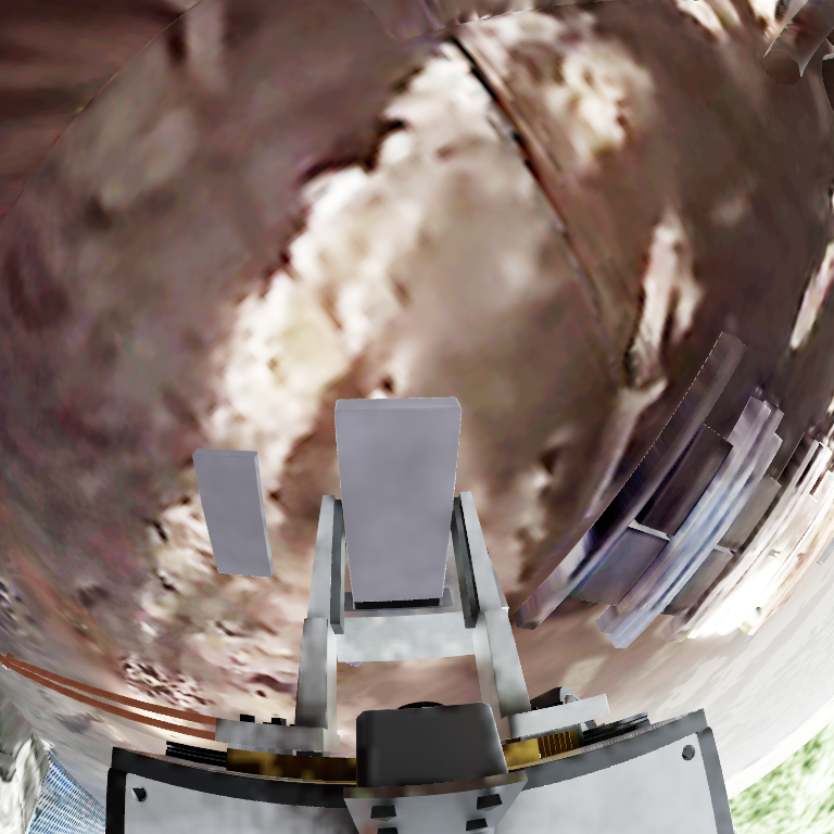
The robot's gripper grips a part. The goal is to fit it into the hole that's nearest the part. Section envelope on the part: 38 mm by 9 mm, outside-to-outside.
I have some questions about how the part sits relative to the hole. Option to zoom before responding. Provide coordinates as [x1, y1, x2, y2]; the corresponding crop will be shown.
[250, 340, 620, 710]
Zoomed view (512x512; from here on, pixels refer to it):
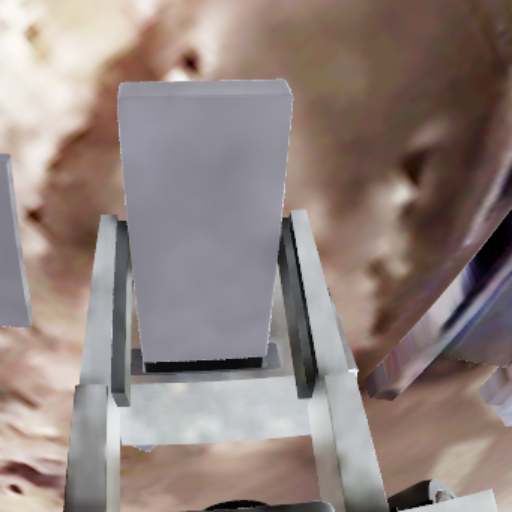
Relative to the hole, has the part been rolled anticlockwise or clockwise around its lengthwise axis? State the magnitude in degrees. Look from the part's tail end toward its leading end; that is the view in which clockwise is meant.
0.6 degrees anticlockwise
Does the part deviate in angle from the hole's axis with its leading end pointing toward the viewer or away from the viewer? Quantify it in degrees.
5.7 degrees away
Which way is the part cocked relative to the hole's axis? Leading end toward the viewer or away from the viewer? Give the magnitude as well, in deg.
5.7 degrees away
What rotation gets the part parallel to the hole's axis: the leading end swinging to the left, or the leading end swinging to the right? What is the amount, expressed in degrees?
0.4 degrees right
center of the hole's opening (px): (204, 359)
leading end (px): (204, 350)
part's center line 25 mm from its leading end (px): (204, 296)
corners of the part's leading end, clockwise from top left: (143, 341), (262, 335), (267, 357), (143, 363)
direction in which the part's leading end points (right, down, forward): [-0.03, 0.88, 0.47]
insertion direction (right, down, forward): [-0.02, 0.93, 0.38]
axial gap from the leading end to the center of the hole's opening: 3.9 mm
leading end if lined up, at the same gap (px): (204, 351)
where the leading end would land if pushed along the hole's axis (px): (204, 358)
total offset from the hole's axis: 0.6 mm
